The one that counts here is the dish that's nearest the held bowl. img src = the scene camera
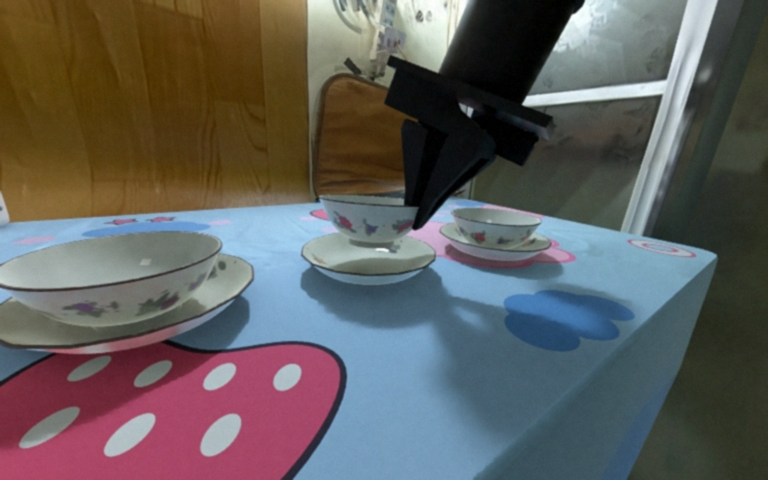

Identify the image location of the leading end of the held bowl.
(371, 242)
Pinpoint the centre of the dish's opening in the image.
(369, 248)
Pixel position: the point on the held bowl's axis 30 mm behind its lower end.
(373, 208)
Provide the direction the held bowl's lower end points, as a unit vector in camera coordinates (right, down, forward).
[-0.07, 0.98, 0.21]
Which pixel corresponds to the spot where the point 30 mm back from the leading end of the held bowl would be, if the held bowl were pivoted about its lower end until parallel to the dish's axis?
(372, 208)
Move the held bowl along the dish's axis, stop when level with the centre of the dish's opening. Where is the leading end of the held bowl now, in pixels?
(371, 248)
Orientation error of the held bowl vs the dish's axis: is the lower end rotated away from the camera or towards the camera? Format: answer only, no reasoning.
towards
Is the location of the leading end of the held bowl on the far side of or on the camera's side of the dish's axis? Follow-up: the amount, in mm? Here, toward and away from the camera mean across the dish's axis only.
Can't tell exactly from this view: somewhere between 4.0 mm to the camera's side and 8.0 mm to the far side. I'd look again from closer, or from another side.
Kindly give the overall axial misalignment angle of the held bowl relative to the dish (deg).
5°
